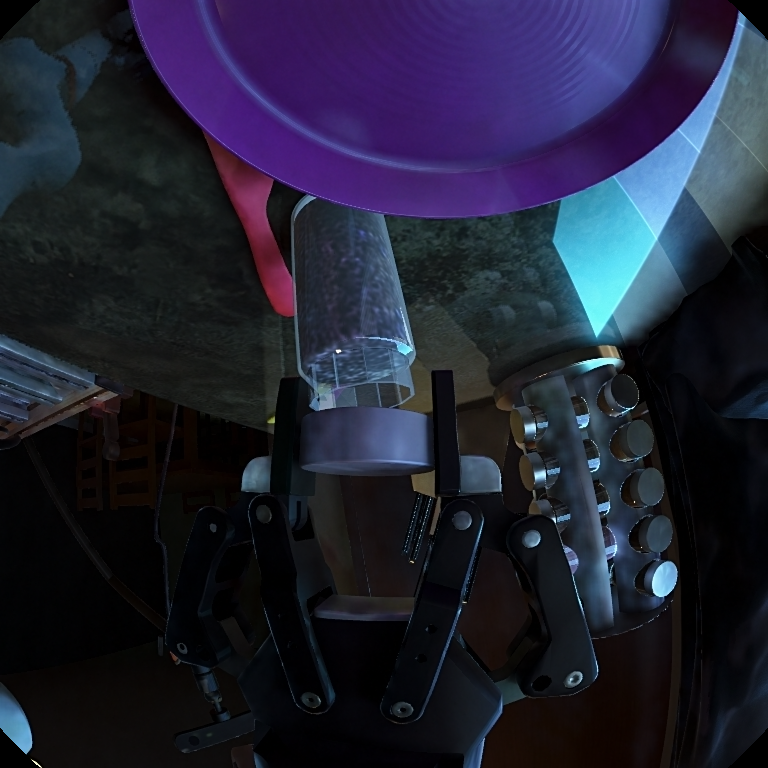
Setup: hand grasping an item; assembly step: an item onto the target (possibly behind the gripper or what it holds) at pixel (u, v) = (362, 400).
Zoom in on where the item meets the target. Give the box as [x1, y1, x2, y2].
[250, 340, 470, 560]
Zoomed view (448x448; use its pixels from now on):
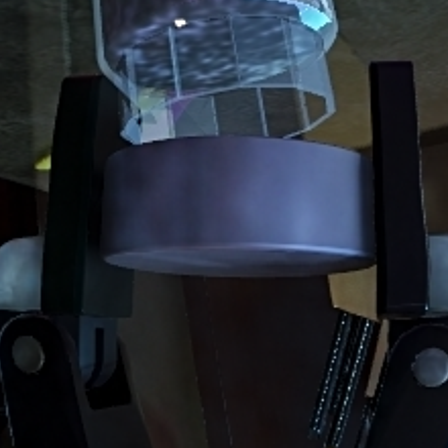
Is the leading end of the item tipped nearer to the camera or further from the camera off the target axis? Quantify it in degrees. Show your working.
If it were straight, the item would be seen about 77° from end-on
It's seen about 77° from end-on
Its rear end leans 77 - 77 = 0°
=> 0 degrees
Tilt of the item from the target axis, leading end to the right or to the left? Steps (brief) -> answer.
Leading end at (241, 171)
10 mm back along its center line: (240, 234)
If it were straight, that would be at (251, 233)
The difference has a component of 10.9 px to the left
At about 6.46 px/mm, that's 10.9 / 6.46 = 1.7 mm
Its rear end leans asin(1.7 / 10) = 10° that way, so its leading end points to the right
=> Right
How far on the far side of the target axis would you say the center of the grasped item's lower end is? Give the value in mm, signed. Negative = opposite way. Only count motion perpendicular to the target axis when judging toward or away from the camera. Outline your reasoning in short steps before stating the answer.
Leading end at (241, 171), target at (229, 124)
Gap along the axis ≈ 9.6 mm
Pushed straight on, it lands at (232, 114)
Its miss has a component of 8.8 px nearer to the camera
Scale that way ≈ 1.8 px/mm
Offset = 8.8 / 1.8 = 4.9 mm
=> -4.9
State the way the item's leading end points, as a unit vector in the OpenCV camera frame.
[0.01, -0.94, 0.34]
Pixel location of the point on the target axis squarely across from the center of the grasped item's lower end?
(237, 179)
